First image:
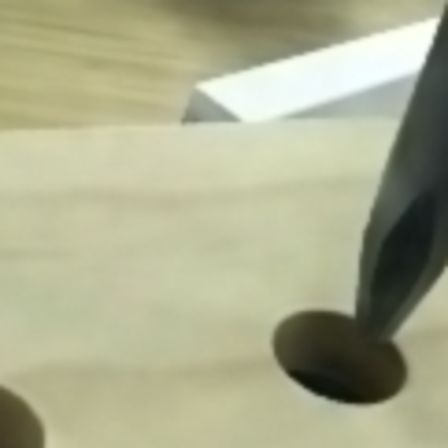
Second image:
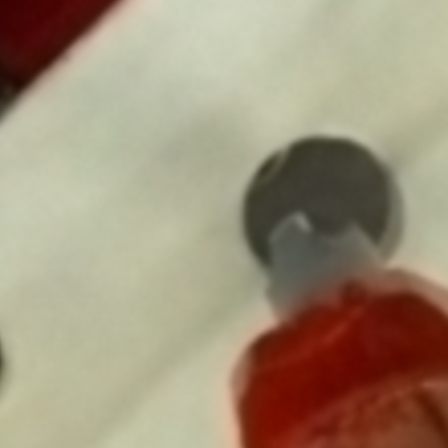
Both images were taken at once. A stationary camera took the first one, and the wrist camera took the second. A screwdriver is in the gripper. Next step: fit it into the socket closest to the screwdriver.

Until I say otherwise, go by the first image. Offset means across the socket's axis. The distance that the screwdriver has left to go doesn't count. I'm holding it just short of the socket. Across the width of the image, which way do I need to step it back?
To the left.
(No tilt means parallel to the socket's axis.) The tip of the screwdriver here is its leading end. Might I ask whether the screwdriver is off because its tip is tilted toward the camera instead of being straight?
Yes
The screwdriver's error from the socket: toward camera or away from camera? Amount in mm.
Away from camera, 1 mm.
